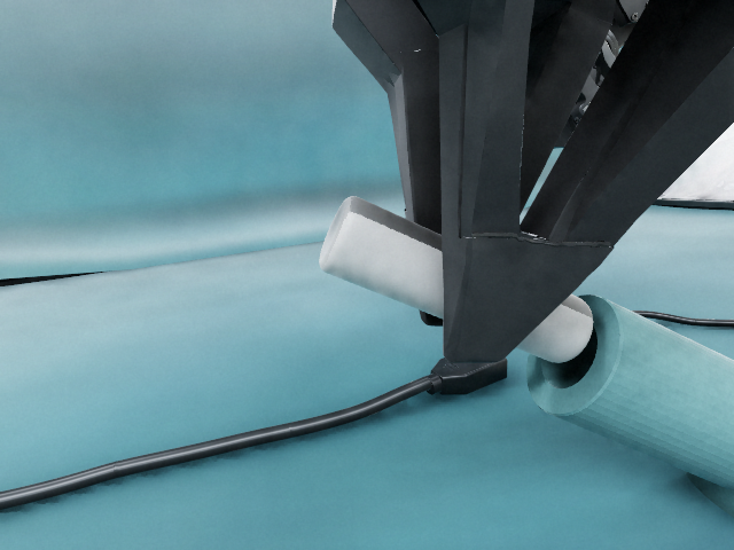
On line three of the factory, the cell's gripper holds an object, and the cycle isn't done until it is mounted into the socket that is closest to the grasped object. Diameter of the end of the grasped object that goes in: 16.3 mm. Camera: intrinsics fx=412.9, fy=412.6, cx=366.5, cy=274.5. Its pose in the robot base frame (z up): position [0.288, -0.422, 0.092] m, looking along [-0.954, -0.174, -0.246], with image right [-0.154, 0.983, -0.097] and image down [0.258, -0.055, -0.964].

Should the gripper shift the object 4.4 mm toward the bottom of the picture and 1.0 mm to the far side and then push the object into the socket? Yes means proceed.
No. Swing the object's back end 6° to the far side, pivoting on its leading end. Then make that move, and guide it straight in.
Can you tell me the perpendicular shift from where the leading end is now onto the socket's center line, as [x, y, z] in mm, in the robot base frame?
[0.1, -2.3, -3.9]
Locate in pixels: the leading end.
(567, 331)
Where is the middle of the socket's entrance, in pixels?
(567, 352)
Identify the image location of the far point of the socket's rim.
(546, 341)
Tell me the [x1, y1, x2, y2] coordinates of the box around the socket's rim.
[541, 317, 597, 388]
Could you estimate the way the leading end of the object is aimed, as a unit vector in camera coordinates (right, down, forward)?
[0.90, 0.37, 0.24]
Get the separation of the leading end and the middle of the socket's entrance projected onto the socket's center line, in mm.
2.9
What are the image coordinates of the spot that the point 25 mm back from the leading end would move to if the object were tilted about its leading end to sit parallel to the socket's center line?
(473, 287)
